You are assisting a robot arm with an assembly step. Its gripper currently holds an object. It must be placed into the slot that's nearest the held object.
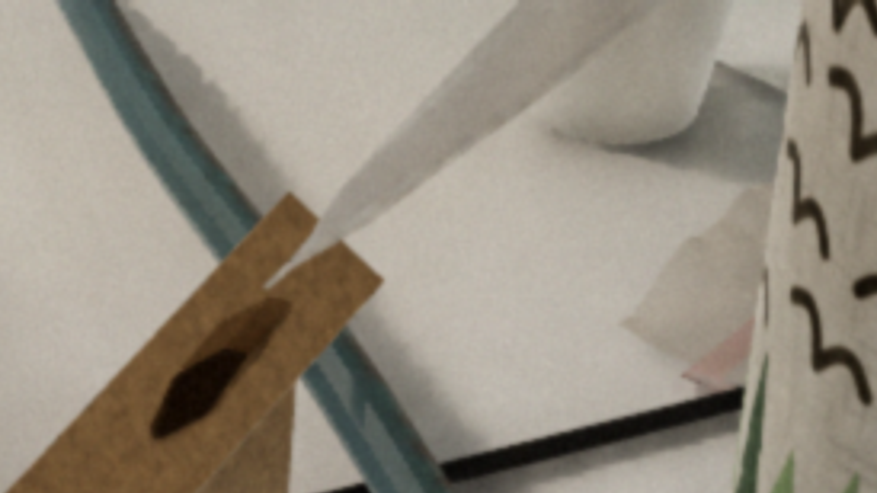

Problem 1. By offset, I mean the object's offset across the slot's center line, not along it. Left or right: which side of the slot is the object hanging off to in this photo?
right

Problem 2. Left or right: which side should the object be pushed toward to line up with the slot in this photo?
left

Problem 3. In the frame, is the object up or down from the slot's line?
It's up from the line in the frame.

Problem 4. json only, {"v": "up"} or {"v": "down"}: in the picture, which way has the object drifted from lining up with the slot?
{"v": "up"}

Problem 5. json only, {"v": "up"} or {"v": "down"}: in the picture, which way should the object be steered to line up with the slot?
{"v": "down"}

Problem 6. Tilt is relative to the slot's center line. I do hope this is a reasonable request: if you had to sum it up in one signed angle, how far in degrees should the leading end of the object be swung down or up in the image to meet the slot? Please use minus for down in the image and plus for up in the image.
-3°

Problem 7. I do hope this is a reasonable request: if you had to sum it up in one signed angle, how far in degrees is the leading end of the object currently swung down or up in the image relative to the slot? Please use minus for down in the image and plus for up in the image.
+3°

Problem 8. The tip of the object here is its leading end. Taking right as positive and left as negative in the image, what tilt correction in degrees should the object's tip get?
3°

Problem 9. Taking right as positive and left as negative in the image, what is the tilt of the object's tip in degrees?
-3°

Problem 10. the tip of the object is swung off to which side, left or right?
left
